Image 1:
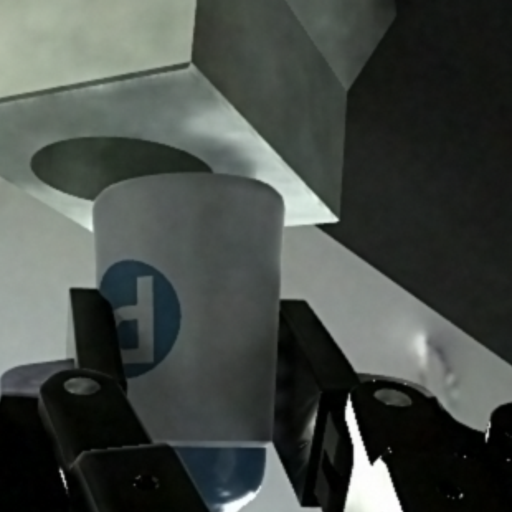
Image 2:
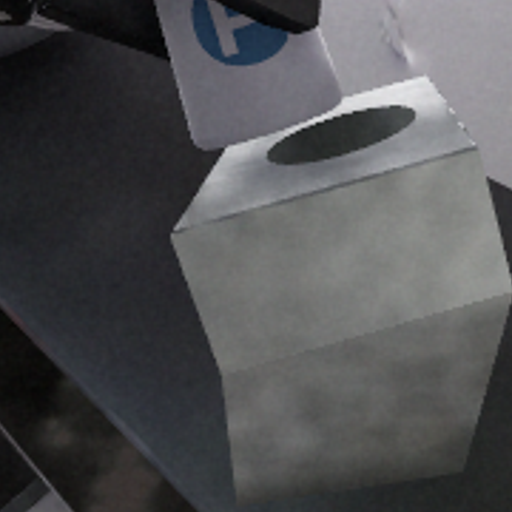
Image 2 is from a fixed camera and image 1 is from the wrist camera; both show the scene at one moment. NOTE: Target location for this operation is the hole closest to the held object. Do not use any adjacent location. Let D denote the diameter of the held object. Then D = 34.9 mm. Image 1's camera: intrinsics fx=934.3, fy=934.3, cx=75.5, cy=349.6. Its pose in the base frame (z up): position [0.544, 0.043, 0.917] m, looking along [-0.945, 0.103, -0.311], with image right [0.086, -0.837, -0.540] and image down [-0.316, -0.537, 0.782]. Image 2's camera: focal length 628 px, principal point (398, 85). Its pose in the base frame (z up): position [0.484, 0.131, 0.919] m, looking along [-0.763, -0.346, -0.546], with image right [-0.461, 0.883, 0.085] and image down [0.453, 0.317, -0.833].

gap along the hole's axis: 5.5 mm
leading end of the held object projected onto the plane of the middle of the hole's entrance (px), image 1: (190, 166)

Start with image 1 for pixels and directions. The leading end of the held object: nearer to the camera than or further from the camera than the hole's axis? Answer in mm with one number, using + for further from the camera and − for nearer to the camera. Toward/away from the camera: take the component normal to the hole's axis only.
-7.1

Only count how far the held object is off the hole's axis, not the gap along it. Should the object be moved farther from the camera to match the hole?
Yes
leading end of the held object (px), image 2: (273, 126)

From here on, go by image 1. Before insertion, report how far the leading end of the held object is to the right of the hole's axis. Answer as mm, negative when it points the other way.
12.6

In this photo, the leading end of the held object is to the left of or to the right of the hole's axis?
right
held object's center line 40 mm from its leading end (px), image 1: (186, 413)
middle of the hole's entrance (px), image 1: (122, 174)
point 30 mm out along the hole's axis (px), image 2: (304, 5)
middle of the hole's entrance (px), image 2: (341, 132)

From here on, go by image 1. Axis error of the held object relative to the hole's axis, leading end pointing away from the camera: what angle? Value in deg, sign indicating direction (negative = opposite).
-5

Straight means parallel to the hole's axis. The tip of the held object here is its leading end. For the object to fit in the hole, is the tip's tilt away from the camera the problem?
No

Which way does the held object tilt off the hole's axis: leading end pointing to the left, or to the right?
left

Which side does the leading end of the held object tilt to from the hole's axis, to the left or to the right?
left
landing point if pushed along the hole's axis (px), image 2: (280, 149)
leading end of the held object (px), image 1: (187, 194)
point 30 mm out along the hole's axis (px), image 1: (106, 326)
